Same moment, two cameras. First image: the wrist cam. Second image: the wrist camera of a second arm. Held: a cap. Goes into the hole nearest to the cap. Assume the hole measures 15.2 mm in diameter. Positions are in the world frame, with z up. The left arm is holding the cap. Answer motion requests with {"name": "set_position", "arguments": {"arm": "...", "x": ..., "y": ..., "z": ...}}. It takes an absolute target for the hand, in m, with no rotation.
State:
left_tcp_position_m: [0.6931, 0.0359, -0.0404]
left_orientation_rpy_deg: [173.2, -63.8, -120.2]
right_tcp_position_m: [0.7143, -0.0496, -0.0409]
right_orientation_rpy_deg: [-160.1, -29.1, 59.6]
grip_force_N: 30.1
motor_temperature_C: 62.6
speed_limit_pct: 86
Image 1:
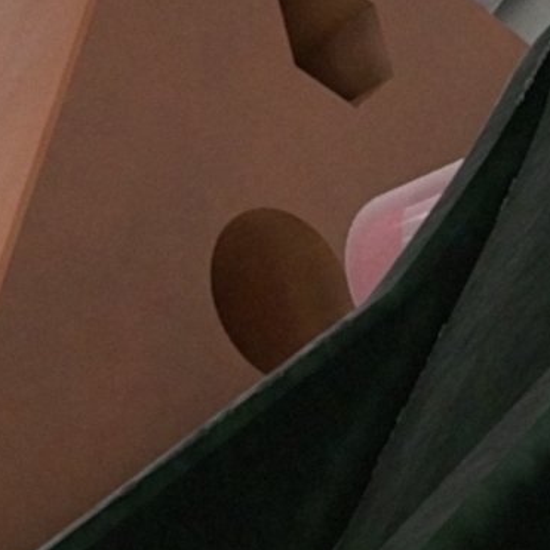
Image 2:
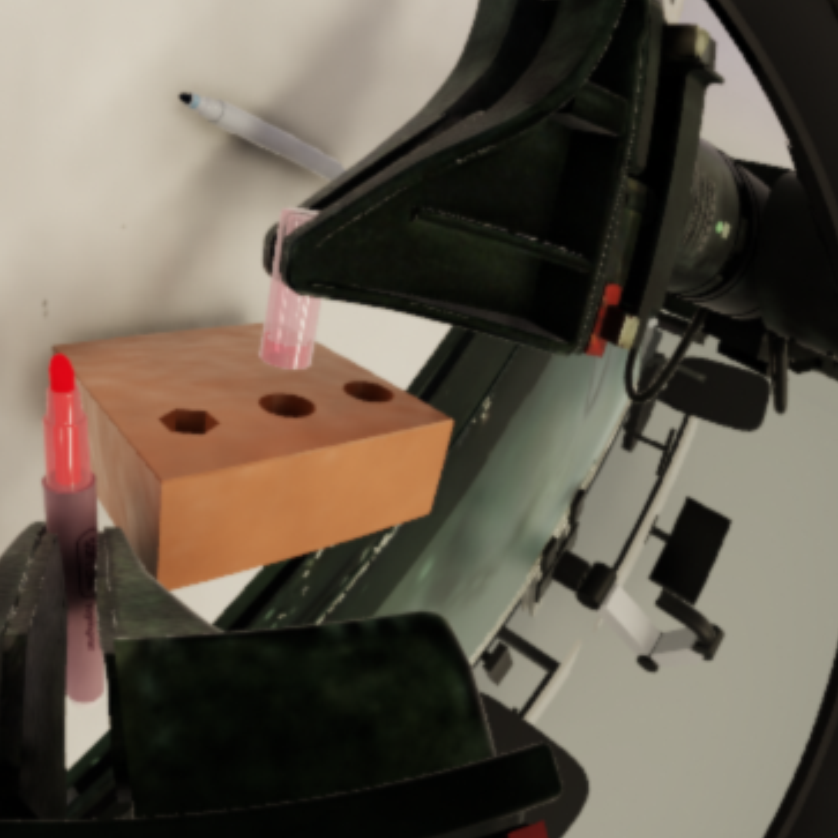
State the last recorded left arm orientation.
[173.2, -63.8, -120.2]
